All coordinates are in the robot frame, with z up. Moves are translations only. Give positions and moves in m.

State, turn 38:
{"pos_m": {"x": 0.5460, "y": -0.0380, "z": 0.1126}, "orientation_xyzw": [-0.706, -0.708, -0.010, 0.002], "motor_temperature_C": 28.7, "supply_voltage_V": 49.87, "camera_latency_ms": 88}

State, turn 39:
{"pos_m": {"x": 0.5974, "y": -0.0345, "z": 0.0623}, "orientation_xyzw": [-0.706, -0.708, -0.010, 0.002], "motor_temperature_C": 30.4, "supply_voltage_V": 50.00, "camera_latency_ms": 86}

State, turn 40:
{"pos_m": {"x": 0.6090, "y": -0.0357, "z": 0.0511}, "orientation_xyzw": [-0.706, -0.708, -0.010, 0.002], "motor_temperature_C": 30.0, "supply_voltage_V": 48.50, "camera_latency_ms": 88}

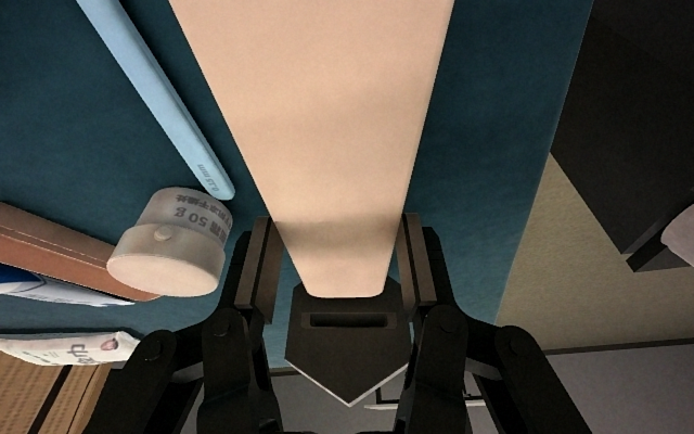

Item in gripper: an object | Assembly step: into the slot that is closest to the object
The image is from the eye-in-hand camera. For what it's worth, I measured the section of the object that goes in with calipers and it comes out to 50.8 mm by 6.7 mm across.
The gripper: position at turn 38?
{"x": 0.5460, "y": -0.0380, "z": 0.1126}
